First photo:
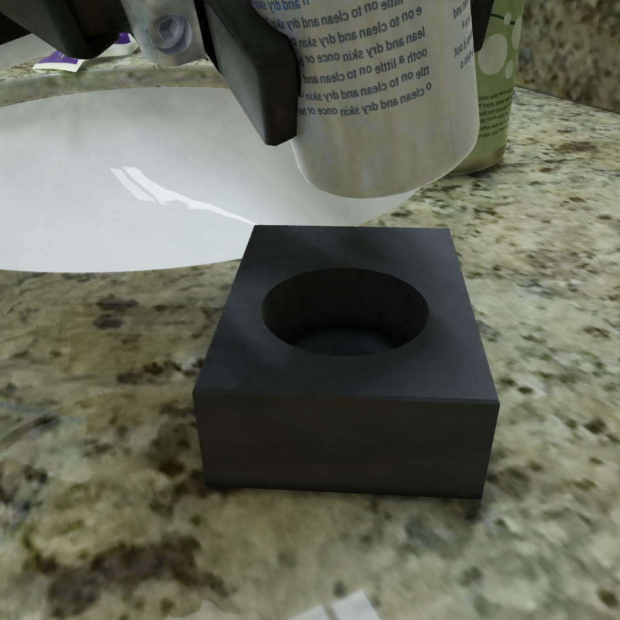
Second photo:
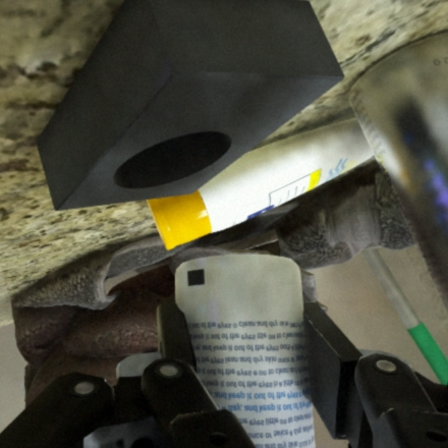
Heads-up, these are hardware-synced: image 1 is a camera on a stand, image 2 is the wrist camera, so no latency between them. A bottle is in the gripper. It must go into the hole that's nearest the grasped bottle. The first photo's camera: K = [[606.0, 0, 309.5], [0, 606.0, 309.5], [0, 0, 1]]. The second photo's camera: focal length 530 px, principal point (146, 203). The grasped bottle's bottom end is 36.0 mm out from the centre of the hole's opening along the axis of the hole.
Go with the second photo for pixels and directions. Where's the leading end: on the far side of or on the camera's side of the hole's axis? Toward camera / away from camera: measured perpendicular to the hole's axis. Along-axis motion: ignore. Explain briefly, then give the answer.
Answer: The second photo: leading end at (235, 261), hole at (172, 162)
The first photo: leading end at (388, 155), hole at (344, 306)
Let g be the gap along the axis, d the offset away from the second photo's camera, and s the offset to the right in the second photo
s ≈ 8.1 mm
In the second photo it looks 35.1 mm out along the axis: 0.94 g + 0.33 d - 0.01 s = 35.1
In the first photo it looks 31.9 mm out along the axis: 0.85 g - 0.41 d + 0.33 s = 31.9
Solving: g = 36.1 mm, d = 3.6 mm
So: Far side

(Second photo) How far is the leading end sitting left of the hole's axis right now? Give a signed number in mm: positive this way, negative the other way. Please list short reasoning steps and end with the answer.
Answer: Leading end at (235, 261), hole at (172, 162)
Gap along the axis ≈ 36.0 mm
Pushed straight in, it lands at (197, 157)
Its miss has a component of 25.1 px right
Scale that way ≈ 3.11 px/mm
Offset = 25.1 / 3.11 = 8.1 mm
So: -8.1
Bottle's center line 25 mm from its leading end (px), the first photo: (365, 34)
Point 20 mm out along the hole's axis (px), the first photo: (346, 229)
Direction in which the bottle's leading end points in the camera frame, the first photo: [0.25, 0.73, 0.64]
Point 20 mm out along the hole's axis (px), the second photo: (192, 219)
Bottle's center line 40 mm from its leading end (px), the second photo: (243, 399)
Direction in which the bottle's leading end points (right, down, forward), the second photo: [-0.01, -0.97, 0.25]
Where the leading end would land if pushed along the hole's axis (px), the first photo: (380, 302)

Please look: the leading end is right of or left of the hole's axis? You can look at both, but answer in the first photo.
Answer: Right

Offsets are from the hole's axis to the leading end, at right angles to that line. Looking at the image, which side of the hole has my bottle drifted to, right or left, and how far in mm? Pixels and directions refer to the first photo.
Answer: Right, 8.5 mm

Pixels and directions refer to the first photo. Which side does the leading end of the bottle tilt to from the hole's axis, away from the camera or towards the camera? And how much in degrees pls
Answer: Away, 11°

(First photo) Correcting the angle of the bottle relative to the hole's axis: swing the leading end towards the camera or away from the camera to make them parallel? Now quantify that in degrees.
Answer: Towards, 11°
